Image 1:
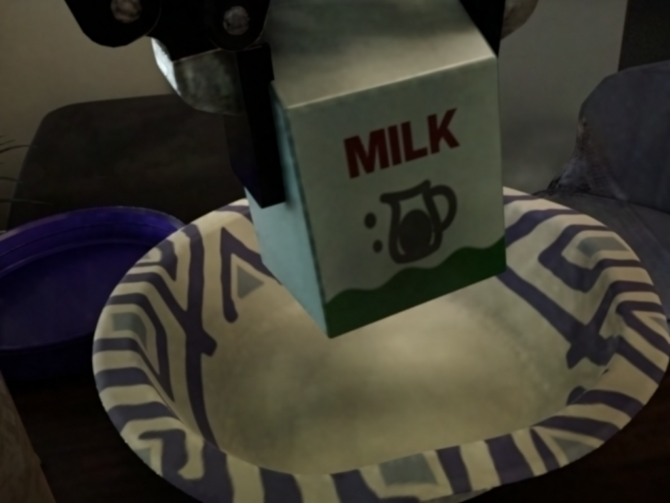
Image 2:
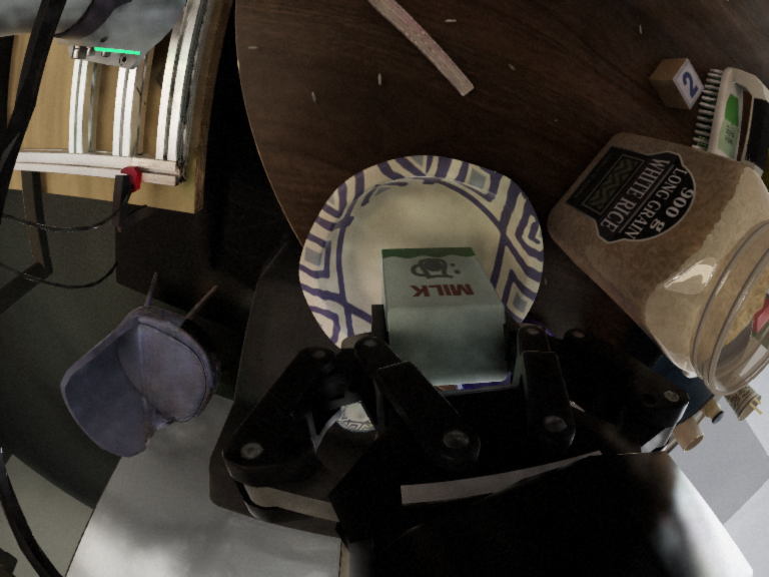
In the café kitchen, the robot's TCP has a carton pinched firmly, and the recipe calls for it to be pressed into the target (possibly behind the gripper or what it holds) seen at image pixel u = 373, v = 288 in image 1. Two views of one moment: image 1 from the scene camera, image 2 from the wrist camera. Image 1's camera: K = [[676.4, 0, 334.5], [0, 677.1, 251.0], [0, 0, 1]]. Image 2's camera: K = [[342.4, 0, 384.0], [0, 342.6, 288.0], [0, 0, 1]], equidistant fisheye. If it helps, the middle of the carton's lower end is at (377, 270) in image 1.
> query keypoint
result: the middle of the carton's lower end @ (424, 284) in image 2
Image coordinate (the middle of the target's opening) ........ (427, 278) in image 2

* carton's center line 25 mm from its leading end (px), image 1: (364, 185)
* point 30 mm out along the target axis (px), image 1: (367, 190)
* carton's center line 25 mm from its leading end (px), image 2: (430, 310)
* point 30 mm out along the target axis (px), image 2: (433, 305)
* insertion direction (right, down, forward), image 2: [-0.01, -0.48, 0.88]
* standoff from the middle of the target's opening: 4.6 mm
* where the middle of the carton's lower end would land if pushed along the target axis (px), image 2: (423, 280)
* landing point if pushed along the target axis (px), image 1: (378, 284)
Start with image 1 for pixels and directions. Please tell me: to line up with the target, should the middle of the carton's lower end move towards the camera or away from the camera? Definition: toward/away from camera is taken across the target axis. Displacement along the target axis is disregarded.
towards
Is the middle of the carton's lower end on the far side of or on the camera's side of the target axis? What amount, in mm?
2.1 mm to the far side
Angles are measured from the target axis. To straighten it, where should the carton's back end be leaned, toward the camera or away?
It should be leaned toward the camera.
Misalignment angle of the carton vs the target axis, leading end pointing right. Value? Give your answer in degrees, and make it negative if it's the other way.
+5
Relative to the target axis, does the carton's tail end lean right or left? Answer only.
left
